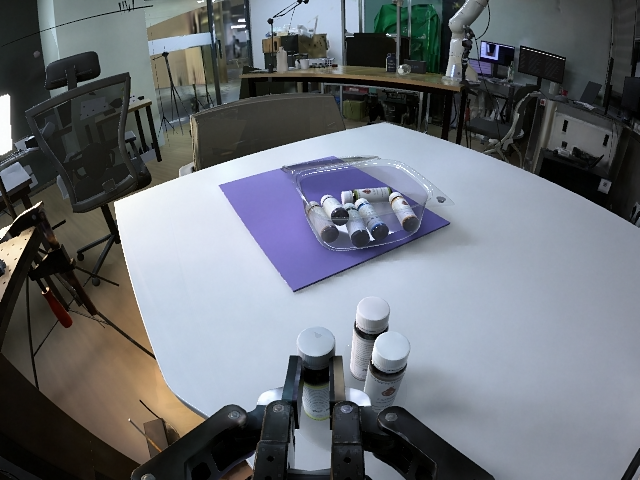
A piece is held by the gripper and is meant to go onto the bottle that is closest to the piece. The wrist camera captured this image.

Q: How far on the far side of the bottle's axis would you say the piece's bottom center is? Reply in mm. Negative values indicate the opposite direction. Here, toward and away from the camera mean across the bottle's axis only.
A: 2.1
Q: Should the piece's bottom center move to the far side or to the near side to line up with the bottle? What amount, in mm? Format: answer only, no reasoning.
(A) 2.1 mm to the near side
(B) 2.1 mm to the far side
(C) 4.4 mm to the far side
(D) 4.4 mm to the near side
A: A
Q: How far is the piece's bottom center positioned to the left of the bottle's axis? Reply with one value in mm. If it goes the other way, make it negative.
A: -0.2
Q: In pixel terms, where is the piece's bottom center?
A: [316, 354]
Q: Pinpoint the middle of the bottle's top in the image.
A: [316, 360]
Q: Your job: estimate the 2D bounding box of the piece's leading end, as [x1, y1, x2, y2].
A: [297, 339, 335, 370]
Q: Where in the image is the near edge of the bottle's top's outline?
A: [317, 371]
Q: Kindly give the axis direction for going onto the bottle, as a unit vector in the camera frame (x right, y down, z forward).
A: [0.03, 0.81, 0.58]
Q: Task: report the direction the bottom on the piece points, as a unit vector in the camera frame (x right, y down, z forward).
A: [0.01, 0.81, 0.58]
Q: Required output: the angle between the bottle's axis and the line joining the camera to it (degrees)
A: 32.4°
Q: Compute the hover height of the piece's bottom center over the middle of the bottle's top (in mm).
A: 2.8 mm
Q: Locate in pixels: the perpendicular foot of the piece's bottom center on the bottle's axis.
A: [316, 357]
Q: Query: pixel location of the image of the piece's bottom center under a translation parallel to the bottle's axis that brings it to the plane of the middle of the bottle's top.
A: [316, 356]
